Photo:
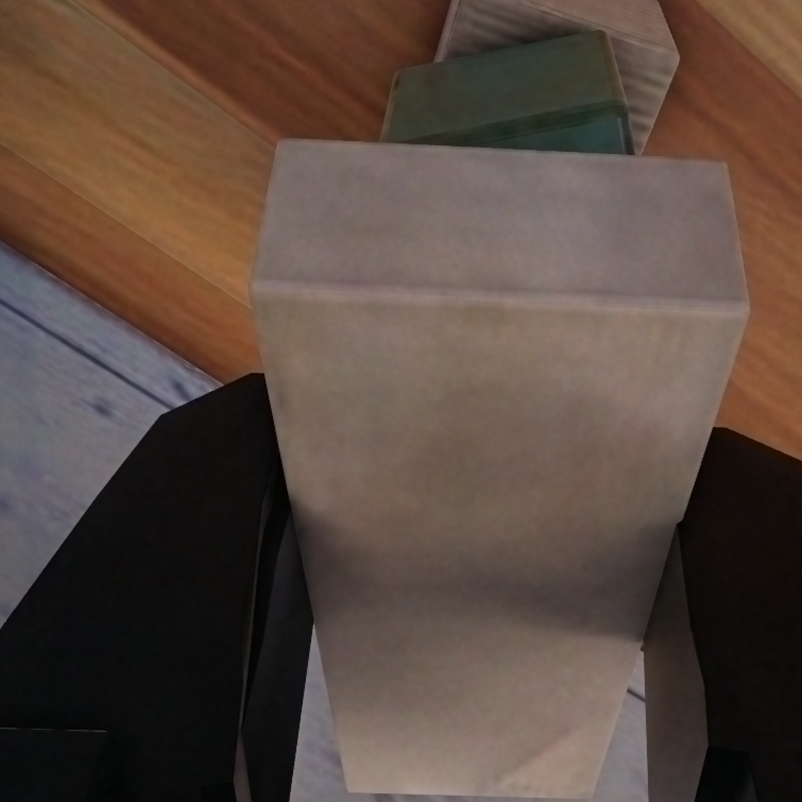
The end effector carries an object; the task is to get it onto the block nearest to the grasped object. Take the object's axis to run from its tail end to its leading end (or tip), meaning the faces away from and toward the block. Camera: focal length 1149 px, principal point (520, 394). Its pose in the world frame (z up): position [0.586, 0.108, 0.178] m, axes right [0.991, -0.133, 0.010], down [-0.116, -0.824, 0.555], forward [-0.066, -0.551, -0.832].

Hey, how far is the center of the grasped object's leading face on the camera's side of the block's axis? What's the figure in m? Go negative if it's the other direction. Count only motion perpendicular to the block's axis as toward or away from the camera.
-0.0100
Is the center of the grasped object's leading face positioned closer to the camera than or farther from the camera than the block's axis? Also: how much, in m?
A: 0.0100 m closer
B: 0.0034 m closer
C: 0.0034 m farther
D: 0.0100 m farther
D
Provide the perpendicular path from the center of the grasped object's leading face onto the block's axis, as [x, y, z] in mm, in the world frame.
[5.6, 9.3, 0.0]
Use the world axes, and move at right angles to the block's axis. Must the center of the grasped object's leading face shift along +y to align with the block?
yes
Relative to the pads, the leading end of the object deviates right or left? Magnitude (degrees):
0°
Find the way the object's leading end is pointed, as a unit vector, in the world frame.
[0.06, 0.32, -0.94]
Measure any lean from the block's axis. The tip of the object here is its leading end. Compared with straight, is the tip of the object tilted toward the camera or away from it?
The tip is tilted 19° toward the camera.
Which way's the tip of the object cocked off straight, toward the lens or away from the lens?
Toward
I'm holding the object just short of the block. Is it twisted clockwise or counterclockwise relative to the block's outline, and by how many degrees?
Clockwise, 15 degrees.
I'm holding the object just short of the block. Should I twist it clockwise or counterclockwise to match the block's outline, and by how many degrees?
Counterclockwise, 15 degrees.
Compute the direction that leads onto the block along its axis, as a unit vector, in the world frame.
[0.00, 0.00, -1.00]
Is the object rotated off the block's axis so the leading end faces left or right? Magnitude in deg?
1° right
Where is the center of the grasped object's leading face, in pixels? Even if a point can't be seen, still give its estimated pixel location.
(483, 503)
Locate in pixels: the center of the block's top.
(524, 246)
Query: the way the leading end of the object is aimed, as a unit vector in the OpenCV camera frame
[0.01, -0.80, 0.60]
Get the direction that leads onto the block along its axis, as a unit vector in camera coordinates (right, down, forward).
[-0.01, -0.56, 0.83]
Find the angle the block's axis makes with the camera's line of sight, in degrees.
26
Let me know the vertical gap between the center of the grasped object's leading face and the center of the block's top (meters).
0.0353
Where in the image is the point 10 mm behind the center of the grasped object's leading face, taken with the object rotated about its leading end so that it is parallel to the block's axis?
(482, 574)
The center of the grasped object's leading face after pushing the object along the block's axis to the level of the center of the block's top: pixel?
(488, 320)
